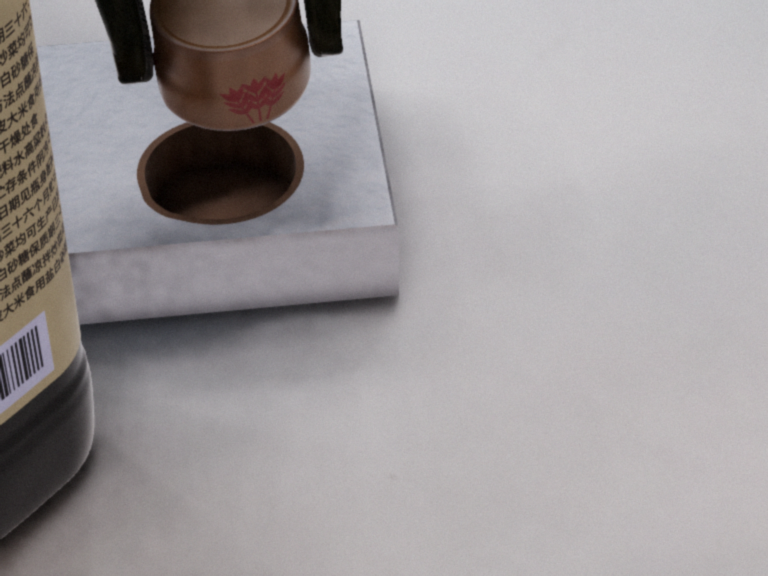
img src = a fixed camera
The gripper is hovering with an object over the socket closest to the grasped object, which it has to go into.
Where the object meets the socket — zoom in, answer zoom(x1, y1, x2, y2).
zoom(40, 0, 420, 380)
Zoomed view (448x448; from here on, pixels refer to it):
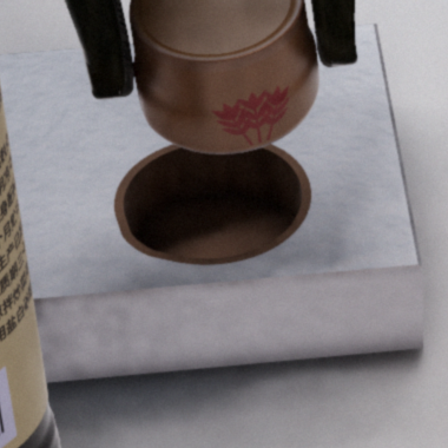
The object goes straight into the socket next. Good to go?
No. Swing the object's back end 3° right and 5° away from the camera, pivoting on its lower end. Move the object 5.0 mm left and 2.0 mm away from the camera. Then guide it straight in.
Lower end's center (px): [230, 94]
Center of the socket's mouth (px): [211, 198]
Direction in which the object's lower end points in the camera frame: [0.06, 0.66, 0.75]
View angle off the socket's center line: 50°
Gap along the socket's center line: 26.7 mm
